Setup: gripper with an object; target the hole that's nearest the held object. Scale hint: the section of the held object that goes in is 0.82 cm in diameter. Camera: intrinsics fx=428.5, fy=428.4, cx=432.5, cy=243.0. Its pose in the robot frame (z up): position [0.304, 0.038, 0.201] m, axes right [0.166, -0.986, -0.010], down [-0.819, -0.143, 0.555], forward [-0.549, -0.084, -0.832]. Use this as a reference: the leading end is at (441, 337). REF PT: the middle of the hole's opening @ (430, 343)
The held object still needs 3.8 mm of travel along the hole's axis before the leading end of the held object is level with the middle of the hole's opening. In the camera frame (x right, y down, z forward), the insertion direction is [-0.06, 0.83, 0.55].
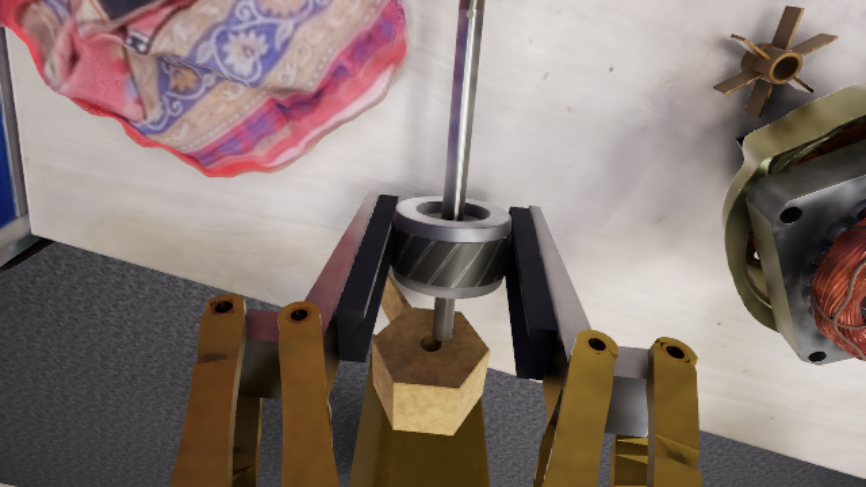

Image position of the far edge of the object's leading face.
(442, 331)
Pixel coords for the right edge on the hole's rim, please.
(441, 344)
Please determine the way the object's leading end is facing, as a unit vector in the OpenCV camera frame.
[-0.07, 0.94, 0.34]
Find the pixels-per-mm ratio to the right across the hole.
2.4
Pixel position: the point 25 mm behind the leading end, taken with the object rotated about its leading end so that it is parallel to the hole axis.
(446, 290)
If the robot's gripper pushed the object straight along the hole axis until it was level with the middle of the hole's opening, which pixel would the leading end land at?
(441, 343)
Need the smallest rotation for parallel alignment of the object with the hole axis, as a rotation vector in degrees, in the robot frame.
[2, -14, 1]
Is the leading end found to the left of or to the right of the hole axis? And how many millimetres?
4.2 mm right
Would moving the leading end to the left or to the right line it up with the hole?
left
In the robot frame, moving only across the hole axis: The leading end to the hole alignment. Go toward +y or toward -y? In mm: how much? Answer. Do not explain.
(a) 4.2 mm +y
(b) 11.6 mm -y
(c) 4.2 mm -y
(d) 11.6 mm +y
a
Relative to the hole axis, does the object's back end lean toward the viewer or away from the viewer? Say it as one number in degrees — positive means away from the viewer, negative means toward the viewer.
14
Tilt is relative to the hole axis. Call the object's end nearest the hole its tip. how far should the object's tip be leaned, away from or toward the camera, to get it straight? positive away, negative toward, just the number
+14°
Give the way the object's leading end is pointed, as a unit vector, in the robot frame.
[-0.97, -0.09, 0.24]
